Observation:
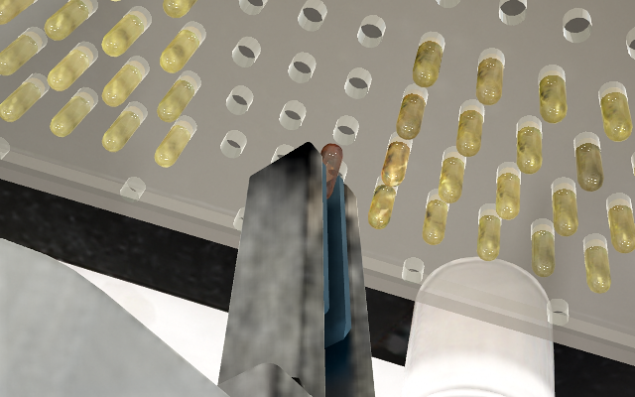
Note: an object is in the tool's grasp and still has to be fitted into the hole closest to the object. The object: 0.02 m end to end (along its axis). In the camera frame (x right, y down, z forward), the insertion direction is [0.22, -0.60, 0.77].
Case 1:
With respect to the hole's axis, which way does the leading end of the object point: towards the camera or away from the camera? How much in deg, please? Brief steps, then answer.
Leading end at (334, 146)
10 mm back along its center line: (326, 172)
If it were straight, that would be at (326, 168)
The difference has a component of 4.7 px away from the camera
At about 3.08 px/mm, that's 4.7 / 3.08 = 1.5 mm
Its back end leans asin(1.5 / 10) = 9° that way, so its leading end points towards the camera
So: Towards, 9 degrees
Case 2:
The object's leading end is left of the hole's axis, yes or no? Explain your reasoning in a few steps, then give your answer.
Leading end at (334, 146), hole at (344, 135)
Gap along the axis ≈ 6.6 mm
Pushed straight in, it lands at (339, 133)
Its miss has a component of 5.5 px left
Scale that way ≈ 3.65 px/mm
Offset = 5.5 / 3.65 = 1.5 mm
So: Yes
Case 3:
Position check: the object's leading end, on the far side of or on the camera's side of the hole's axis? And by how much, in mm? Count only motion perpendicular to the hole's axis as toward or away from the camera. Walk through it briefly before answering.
Leading end at (334, 146), hole at (344, 135)
Gap along the axis ≈ 6.6 mm
Pushed straight in, it lands at (339, 133)
Its miss has a component of 0.1 px towards the camera
Scale that way ≈ 3.02 px/mm
Offset = 0.1 / 3.02 = 0.0 mm
So: 0.0 mm
